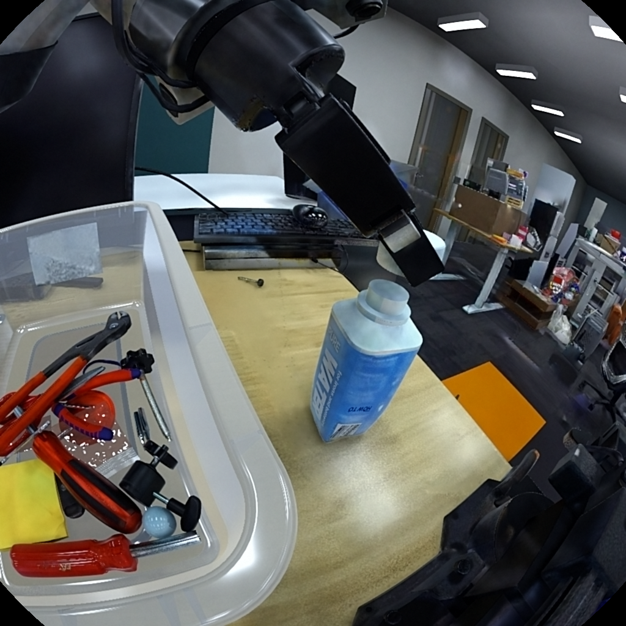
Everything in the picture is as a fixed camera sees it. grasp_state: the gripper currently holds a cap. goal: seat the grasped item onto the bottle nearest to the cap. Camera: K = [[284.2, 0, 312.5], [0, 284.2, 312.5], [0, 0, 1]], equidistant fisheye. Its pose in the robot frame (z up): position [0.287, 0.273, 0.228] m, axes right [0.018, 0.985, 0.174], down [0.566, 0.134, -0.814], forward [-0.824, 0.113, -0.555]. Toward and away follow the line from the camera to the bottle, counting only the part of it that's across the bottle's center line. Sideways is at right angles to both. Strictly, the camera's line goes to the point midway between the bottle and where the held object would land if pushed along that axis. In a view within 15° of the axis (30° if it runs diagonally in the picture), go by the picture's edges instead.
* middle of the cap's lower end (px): [407, 264]
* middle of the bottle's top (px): [389, 289]
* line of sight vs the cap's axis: 68 degrees
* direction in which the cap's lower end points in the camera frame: [-0.08, 0.82, 0.57]
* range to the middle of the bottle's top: 19.0 cm
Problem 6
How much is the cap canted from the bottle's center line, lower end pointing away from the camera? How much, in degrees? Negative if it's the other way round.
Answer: +3
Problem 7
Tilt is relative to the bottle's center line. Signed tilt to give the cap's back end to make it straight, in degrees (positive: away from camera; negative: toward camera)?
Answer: +3°
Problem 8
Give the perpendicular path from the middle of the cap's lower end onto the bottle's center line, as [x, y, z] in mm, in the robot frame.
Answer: [-1.2, -5.7, 0.0]
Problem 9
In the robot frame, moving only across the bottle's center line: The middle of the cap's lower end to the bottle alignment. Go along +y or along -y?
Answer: -y
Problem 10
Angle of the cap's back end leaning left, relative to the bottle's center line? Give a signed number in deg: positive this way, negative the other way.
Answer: +5
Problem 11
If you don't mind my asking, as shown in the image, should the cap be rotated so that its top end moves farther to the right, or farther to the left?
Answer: Its top end should move 5° farther to the right.
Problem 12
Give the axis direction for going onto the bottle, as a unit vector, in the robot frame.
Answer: [0.00, 0.00, -1.00]
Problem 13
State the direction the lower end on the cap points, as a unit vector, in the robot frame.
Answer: [-0.01, 0.10, -1.00]
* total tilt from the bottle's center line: 6 degrees
